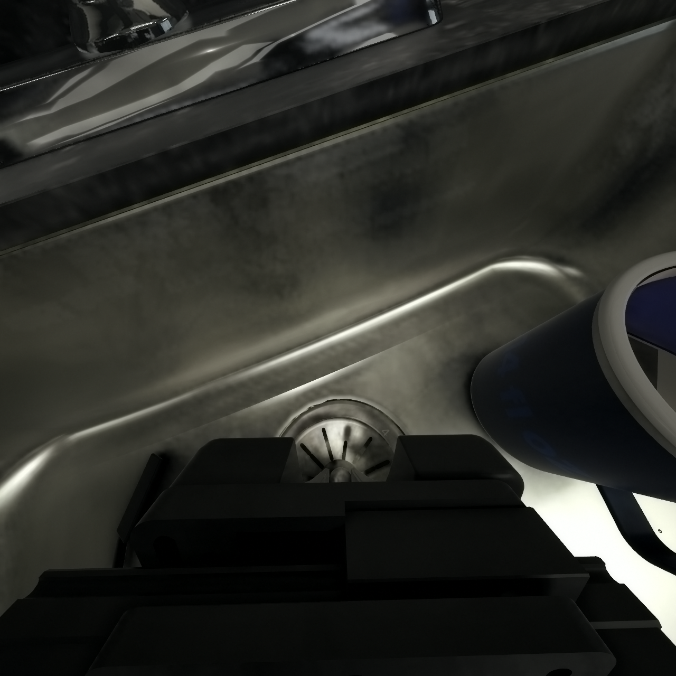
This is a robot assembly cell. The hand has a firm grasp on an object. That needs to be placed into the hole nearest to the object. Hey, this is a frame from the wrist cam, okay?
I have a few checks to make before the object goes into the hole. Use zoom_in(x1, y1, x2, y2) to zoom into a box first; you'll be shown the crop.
zoom_in(180, 286, 570, 676)
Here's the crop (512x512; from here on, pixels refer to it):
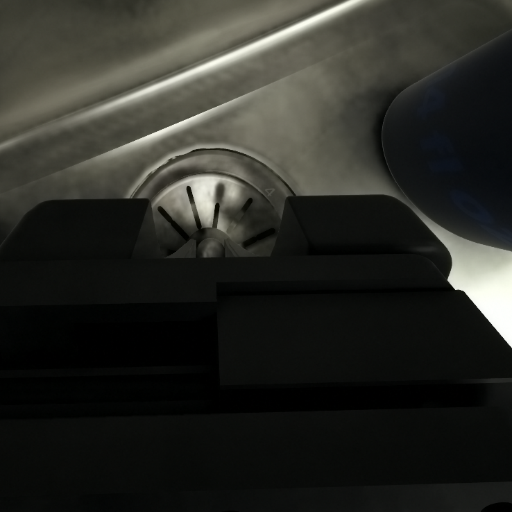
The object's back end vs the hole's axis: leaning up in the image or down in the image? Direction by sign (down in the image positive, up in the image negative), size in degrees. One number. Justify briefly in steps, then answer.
Leading end at [209, 260]
10 mm back along its center line: [209, 259]
If it were straight, that would be at [206, 264]
The difference has a component of 5.5 px up in the image
At about 2.4 px/mm, that's 5.5 / 2.4 = 2.3 mm
Its back end leans asin(2.3 / 10) = 13° that way, so its leading end points down in the image
Answer: -13
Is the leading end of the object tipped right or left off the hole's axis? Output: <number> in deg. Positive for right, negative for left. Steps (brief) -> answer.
Leading end at [209, 260]
10 mm back along its center line: [209, 259]
If it were straight, that would be at [206, 264]
The difference has a component of 2.8 px right
At about 1.98 px/mm, that's 2.8 / 1.98 = 1.4 mm
Its back end leans asin(1.4 / 10) = 8° that way, so its leading end points left
Answer: -8
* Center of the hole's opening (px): [211, 257]
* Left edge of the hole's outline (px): [106, 254]
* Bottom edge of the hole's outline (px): [211, 414]
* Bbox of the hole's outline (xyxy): [106, 146, 326, 414]
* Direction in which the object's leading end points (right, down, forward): [-0.03, 0.61, 0.79]
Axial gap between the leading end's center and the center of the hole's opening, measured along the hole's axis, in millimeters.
Unclear when looking along the axis: about 0 to 19 mm. A look from the side would settle it.
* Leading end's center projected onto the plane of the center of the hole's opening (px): [210, 257]
